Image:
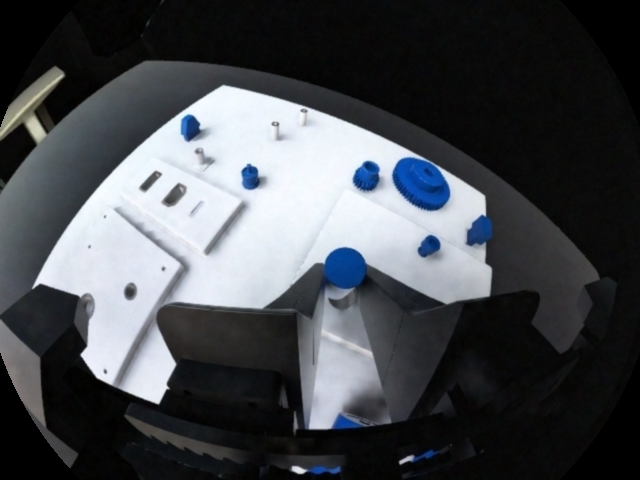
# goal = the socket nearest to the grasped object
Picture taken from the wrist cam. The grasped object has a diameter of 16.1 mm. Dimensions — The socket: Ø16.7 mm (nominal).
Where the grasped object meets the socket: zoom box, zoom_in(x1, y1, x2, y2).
zoom_in(280, 220, 390, 330)
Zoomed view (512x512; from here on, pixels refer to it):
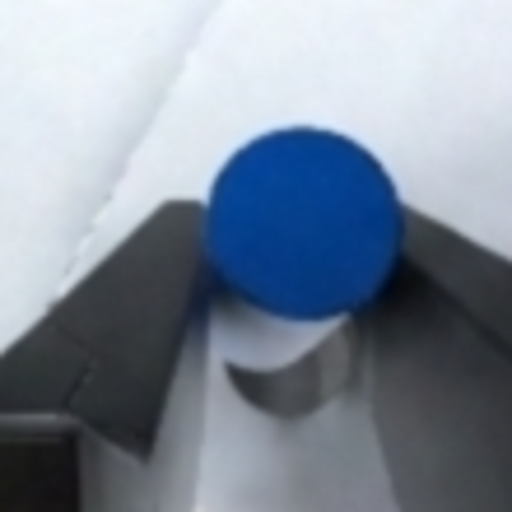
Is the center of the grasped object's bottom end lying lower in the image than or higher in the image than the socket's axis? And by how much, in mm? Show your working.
Leading end at (260, 306), socket at (287, 354)
Gap along the axis ≈ 10.1 mm
Pushed straight in, it lands at (244, 327)
Its miss has a component of 25.7 px up in the image
Scale that way ≈ 7.27 px/mm
Offset = 25.7 / 7.27 = 3.5 mm
=> 3.5 mm higher
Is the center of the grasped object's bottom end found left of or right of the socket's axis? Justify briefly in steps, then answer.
Leading end at (260, 306), socket at (287, 354)
Gap along the axis ≈ 10.1 mm
Pushed straight in, it lands at (244, 327)
Its miss has a component of 42.3 px left
Scale that way ≈ 7.4 px/mm
Offset = 42.3 / 7.4 = 5.7 mm
=> left
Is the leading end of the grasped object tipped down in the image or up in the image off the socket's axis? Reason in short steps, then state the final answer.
Leading end at (260, 306)
30 mm back along its center line: (282, 264)
If it were straight, that would be at (322, 220)
The difference has a component of 42.7 px down in the image
At about 9.61 px/mm, that's 42.7 / 9.61 = 4.4 mm
Its top leans asin(4.4 / 30) = 8° that way, so its leading end points up in the image
=> up
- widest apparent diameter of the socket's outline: 126 px
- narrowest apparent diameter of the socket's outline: 119 px
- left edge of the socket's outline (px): (224, 352)
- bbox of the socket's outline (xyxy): [225, 294, 348, 416]
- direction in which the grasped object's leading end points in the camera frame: [-0.01, 0.33, 0.94]
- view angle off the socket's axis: 19°
